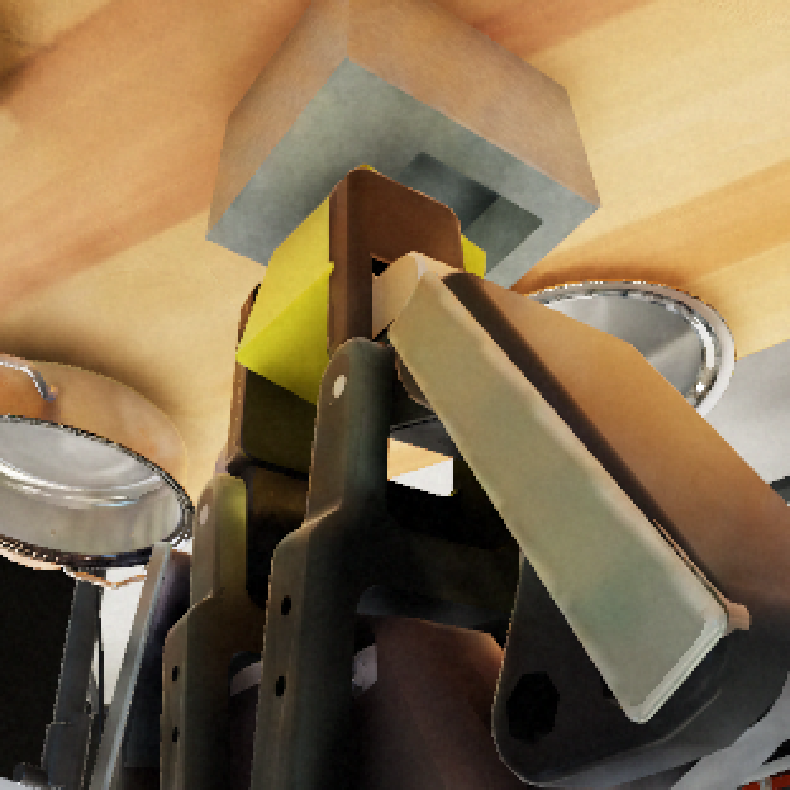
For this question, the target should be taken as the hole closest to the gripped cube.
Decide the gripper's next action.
Tilt the gripped cube's tail end 9° right and 6° farther from the camera, pivoting on its leading end. Roll it 3° counterclockwise, as seen from its tail end. Move the gripped cube 11 mm right and 5 mm farther from the camera. Then guide it straight in.

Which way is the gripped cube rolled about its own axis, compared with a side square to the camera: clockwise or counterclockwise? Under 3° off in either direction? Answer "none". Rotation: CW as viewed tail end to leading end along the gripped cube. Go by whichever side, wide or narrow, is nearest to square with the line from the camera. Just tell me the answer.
clockwise

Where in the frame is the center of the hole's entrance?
[436, 235]

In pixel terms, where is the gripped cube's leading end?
[377, 251]

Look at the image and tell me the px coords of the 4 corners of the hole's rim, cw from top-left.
[420, 150], [545, 221], [449, 308], [328, 250]

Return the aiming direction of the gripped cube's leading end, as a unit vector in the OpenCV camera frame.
[0.16, -0.63, 0.76]

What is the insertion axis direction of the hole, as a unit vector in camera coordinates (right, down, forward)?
[0.00, -0.71, 0.71]

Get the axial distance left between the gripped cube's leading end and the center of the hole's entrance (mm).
8

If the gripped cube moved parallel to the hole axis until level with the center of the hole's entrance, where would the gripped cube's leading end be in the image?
[377, 221]
